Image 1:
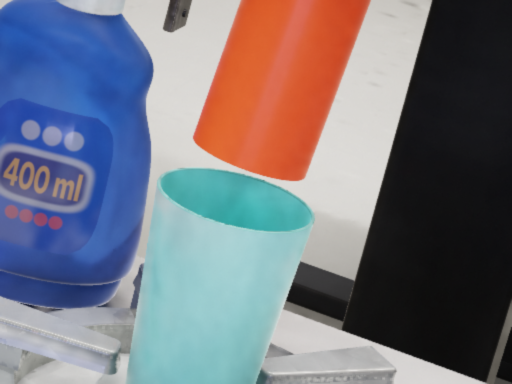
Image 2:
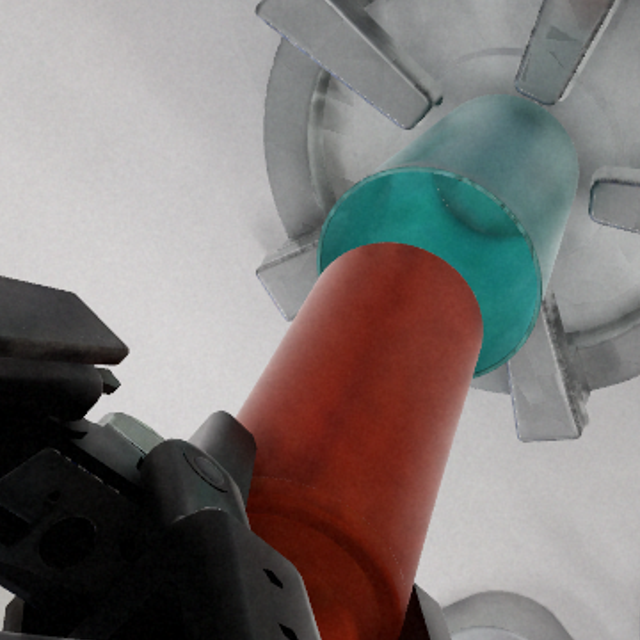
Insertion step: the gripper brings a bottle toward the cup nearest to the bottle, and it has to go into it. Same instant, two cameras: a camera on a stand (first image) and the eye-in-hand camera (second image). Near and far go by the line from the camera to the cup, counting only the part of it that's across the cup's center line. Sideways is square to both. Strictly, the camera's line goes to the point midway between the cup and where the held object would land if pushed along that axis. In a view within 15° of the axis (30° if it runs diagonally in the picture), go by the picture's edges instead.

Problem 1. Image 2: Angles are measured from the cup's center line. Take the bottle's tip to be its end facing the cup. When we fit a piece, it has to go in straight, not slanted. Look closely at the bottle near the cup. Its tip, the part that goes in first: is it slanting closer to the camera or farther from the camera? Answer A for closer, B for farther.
B
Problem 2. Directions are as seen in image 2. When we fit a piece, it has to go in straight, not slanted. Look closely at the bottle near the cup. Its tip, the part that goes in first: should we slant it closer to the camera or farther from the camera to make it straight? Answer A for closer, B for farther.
A
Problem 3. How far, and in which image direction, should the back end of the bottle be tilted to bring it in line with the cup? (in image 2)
6° to the left
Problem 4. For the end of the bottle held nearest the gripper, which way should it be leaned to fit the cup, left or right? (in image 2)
left
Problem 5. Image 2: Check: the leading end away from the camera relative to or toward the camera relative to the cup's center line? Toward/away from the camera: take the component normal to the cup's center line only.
away
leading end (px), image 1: (248, 157)
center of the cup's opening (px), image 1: (236, 199)
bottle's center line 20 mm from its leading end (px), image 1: (272, 93)
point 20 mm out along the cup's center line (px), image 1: (252, 136)
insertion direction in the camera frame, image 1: [-0.24, 0.91, 0.33]
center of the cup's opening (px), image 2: (425, 278)
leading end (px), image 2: (394, 323)
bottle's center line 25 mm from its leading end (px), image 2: (368, 386)
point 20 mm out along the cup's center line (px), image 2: (394, 322)
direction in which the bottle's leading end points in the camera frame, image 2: [0.24, -0.45, 0.86]
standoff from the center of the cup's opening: 14.6 mm
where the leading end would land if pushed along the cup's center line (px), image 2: (416, 292)
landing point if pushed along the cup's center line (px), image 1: (237, 203)
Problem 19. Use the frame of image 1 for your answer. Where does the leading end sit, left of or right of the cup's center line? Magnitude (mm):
right, 0.5 mm
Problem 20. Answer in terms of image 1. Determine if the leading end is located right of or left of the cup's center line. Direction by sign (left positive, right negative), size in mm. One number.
-0.5
